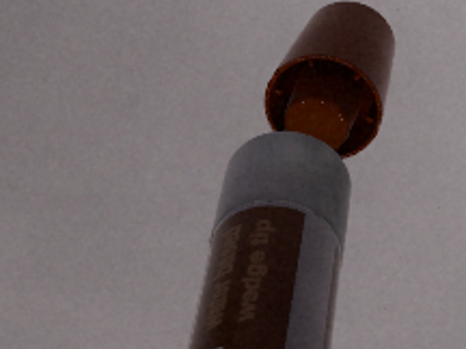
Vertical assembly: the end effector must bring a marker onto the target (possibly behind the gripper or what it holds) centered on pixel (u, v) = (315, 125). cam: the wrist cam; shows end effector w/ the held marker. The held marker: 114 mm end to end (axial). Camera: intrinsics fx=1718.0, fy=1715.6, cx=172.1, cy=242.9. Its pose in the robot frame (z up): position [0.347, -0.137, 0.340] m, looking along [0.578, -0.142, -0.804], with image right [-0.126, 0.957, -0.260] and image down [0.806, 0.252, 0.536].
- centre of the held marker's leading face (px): (287, 183)
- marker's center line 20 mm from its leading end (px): (272, 271)
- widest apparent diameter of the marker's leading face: 127 px
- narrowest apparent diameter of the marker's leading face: 103 px
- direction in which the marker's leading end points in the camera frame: [0.15, -0.60, 0.79]
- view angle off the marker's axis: 35°
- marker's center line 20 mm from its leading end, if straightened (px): (255, 262)
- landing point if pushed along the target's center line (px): (317, 109)

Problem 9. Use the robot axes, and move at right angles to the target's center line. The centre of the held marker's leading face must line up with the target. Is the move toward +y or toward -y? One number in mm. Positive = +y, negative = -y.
0.2

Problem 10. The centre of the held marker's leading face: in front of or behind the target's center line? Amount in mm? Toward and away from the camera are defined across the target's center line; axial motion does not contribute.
2.8 mm in front

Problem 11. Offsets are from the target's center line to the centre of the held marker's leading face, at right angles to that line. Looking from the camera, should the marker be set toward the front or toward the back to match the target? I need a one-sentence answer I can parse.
It should be set toward the back.

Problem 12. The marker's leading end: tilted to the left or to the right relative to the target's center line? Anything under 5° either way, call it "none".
left

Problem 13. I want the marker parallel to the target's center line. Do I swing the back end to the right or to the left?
left

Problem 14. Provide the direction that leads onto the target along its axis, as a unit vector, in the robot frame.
[0.00, 0.00, -1.00]

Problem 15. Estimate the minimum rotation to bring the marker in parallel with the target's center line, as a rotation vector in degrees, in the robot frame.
[7, -3, 0]

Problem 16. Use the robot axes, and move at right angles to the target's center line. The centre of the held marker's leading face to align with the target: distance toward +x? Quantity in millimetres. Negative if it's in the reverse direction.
2.8
